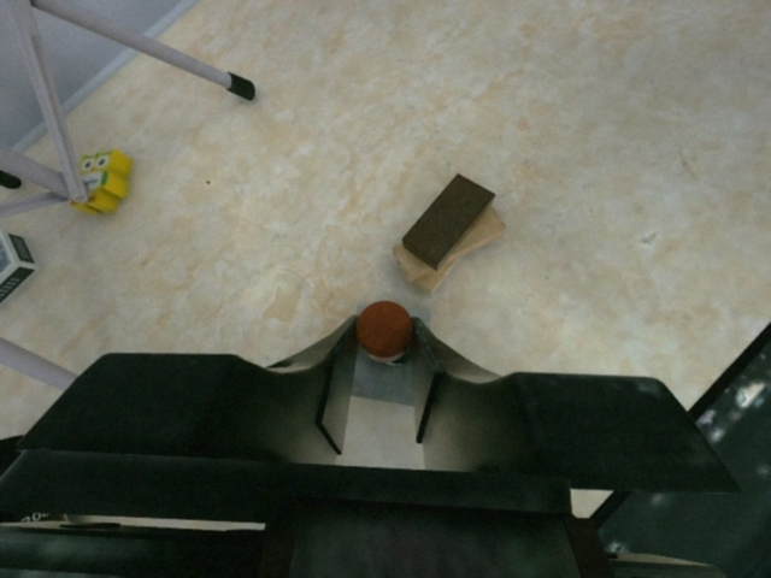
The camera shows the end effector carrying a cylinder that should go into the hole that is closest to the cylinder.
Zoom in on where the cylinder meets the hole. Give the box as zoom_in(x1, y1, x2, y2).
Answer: zoom_in(350, 270, 480, 400)
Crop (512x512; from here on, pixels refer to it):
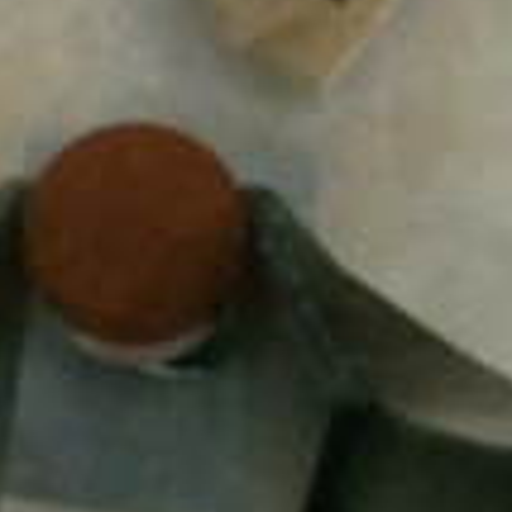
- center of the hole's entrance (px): (172, 278)
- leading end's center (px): (137, 268)
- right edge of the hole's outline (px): (267, 278)
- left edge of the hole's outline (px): (81, 279)
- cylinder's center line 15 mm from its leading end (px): (136, 250)
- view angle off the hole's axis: 8.7 degrees
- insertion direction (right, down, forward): [0.18, 0.24, 0.95]
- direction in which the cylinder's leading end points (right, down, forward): [0.01, 0.37, 0.93]
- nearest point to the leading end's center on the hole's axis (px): (164, 276)
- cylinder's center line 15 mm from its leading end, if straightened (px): (118, 263)
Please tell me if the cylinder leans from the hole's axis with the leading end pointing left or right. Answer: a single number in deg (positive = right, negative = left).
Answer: -9.5
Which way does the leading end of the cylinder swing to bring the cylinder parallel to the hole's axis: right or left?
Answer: right
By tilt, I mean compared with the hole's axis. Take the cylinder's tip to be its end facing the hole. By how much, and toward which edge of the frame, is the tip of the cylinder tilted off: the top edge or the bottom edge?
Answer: 7.1° toward the bottom edge
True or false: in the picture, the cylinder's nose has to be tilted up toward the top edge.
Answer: True
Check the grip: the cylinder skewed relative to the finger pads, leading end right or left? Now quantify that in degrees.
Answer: 0.1 degrees left
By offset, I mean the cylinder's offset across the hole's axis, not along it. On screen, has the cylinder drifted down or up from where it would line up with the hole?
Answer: Up
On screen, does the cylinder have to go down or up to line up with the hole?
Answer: Down
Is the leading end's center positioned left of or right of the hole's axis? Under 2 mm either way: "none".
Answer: left
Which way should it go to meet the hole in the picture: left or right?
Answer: Right
